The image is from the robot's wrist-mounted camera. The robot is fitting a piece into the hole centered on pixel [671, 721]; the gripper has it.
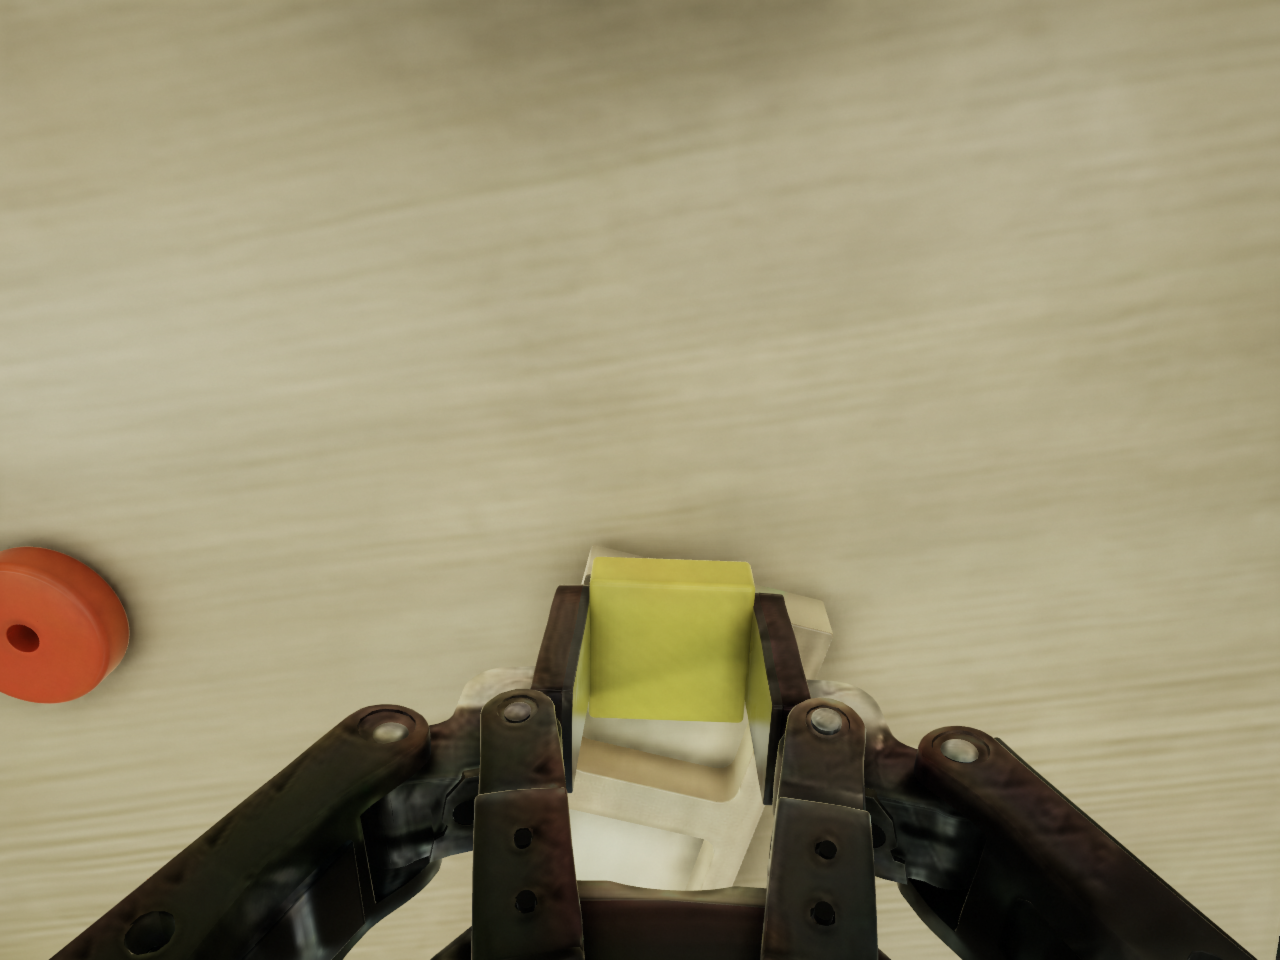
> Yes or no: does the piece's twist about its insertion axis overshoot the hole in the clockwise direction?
No
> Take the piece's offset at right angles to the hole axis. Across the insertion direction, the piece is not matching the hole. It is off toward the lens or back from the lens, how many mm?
Toward the lens, 26.7 mm.
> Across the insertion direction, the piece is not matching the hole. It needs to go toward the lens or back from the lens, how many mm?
Back from the lens, 26.7 mm.
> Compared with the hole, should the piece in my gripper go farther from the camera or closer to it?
It should go farther from the camera.
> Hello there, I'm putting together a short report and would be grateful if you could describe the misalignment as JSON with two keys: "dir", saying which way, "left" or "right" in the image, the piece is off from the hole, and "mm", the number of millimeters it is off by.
{"dir": "left", "mm": 0.8}
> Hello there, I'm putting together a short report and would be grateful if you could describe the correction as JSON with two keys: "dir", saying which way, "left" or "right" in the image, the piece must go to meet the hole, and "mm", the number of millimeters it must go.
{"dir": "right", "mm": 0.8}
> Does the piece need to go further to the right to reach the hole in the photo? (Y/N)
Y
